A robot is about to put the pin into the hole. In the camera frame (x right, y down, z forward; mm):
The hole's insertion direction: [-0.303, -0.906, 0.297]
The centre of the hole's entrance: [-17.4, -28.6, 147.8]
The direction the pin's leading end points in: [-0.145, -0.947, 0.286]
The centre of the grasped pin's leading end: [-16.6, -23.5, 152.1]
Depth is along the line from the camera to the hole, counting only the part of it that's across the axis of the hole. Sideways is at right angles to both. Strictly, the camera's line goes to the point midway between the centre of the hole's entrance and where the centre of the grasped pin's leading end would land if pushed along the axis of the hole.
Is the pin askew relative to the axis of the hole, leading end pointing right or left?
right
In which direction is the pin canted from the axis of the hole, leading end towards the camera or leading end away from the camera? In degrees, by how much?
1° towards
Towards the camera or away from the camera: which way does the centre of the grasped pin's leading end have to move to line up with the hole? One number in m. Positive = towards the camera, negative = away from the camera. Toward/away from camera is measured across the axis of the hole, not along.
0.0056
